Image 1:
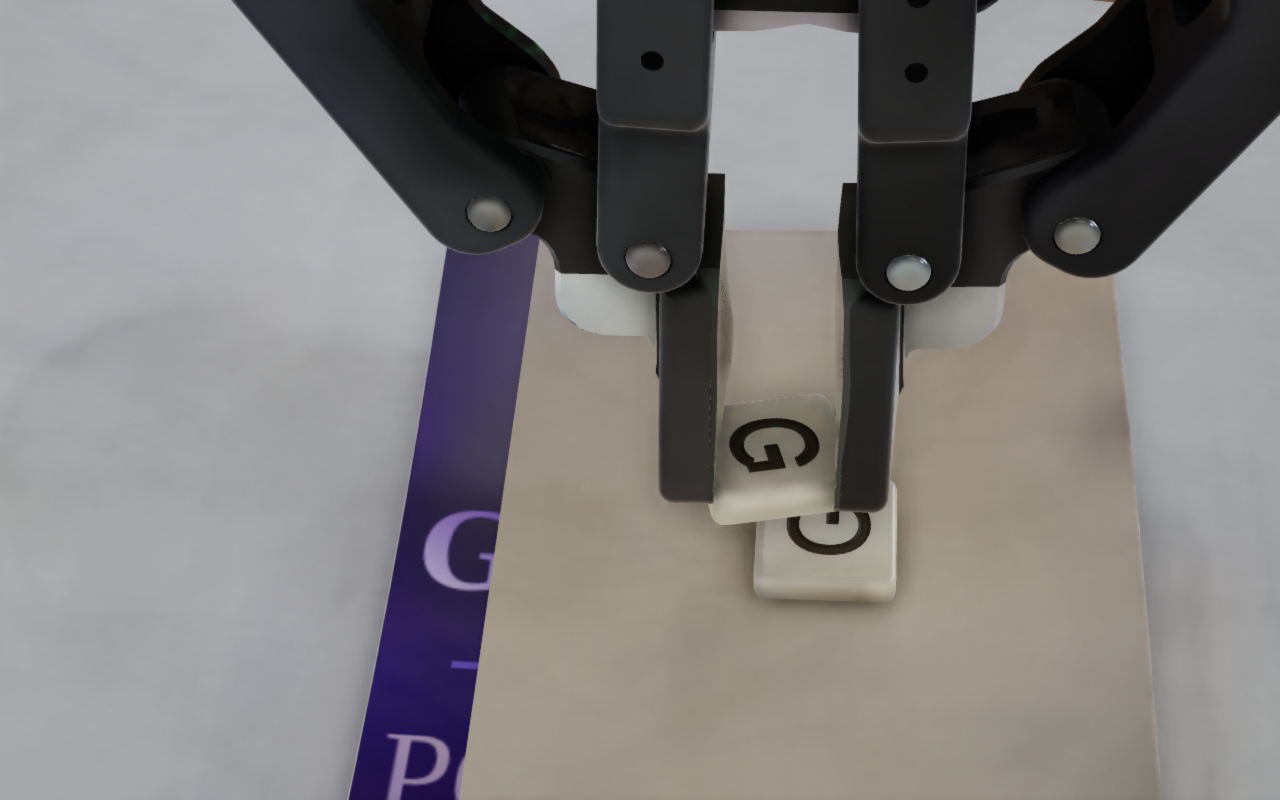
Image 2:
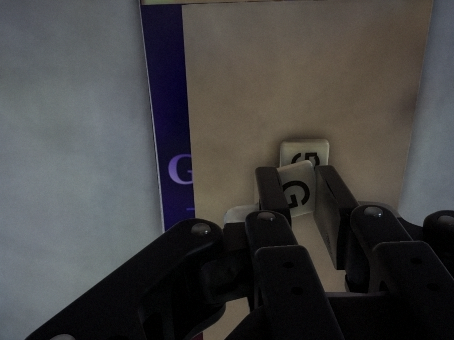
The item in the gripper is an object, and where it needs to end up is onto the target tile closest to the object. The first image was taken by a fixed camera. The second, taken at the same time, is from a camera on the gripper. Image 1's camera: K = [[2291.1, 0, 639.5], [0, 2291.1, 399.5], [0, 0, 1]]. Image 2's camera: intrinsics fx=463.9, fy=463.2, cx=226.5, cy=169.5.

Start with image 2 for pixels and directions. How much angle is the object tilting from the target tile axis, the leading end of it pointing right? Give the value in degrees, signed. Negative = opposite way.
-4.3

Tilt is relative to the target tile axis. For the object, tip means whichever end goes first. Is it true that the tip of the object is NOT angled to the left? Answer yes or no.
no

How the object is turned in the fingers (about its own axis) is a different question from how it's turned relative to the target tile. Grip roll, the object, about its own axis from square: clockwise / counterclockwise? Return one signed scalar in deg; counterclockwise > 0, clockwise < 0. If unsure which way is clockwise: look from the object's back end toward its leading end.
14.3

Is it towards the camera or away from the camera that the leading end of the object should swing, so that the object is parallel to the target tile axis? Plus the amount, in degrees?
towards, 9.1°

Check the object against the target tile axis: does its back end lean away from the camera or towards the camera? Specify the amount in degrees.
towards, 9.1°

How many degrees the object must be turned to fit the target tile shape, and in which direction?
14.9° clockwise

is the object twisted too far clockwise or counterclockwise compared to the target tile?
counterclockwise

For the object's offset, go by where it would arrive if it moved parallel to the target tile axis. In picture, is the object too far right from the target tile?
No
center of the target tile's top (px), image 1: (826, 527)
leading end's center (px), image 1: (771, 471)
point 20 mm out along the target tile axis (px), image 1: (828, 431)
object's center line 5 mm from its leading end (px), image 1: (772, 442)
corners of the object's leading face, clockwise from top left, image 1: (686, 434), (825, 418), (860, 509), (714, 528)
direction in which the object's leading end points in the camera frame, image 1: [0.01, 0.79, 0.62]
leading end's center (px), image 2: (291, 188)
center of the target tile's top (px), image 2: (304, 164)
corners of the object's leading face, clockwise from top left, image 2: (260, 172), (309, 158), (321, 204), (272, 217)
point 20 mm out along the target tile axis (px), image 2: (313, 189)
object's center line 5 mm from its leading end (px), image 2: (293, 193)
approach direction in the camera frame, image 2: [-0.01, -0.46, 0.89]
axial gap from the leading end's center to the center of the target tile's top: 14.7 mm
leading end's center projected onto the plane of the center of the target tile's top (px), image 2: (286, 170)
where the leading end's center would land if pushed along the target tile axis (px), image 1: (771, 540)

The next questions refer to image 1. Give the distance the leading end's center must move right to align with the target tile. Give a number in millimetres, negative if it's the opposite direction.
7.5
